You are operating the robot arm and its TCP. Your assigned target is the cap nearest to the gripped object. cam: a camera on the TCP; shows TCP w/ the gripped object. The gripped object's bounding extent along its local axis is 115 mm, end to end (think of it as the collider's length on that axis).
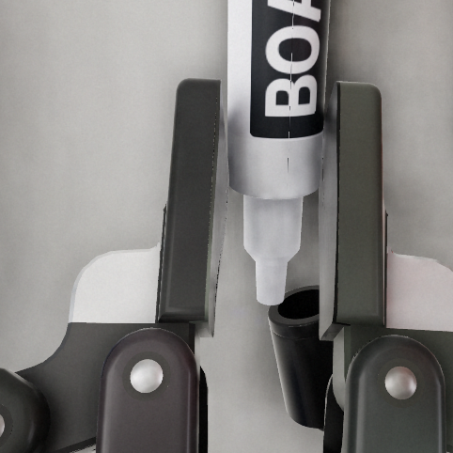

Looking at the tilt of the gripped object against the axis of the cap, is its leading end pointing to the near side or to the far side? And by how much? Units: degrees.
2° to the far side
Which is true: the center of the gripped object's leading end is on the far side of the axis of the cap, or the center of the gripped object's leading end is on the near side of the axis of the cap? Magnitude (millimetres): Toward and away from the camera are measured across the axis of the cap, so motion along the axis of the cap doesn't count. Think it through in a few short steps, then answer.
Leading end at (270, 303), cap at (304, 303)
Gap along the axis ≈ 3.2 mm
Pushed straight in, it lands at (274, 317)
Its miss has a component of 5.4 px to the near side
Scale that way ≈ 2.52 px/mm
Offset = 5.4 / 2.52 = 2.1 mm
Final answer: 2.1 mm to the near side
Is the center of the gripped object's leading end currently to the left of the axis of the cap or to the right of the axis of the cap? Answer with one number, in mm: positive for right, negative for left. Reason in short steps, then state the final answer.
Leading end at (270, 303), cap at (304, 303)
Gap along the axis ≈ 3.2 mm
Pushed straight in, it lands at (274, 317)
Its miss has a component of 33.1 px left
Scale that way ≈ 5.12 px/mm
Offset = 33.1 / 5.12 = 6.5 mm
Final answer: -6.5
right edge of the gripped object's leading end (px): (283, 302)
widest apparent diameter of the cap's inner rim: 55 px
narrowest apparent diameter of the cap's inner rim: 27 px
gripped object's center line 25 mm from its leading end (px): (273, 179)
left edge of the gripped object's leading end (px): (256, 303)
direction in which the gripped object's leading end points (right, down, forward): [-0.02, 0.94, 0.33]
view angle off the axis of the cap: 61°
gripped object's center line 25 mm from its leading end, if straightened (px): (236, 183)
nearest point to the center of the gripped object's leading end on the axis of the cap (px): (301, 289)
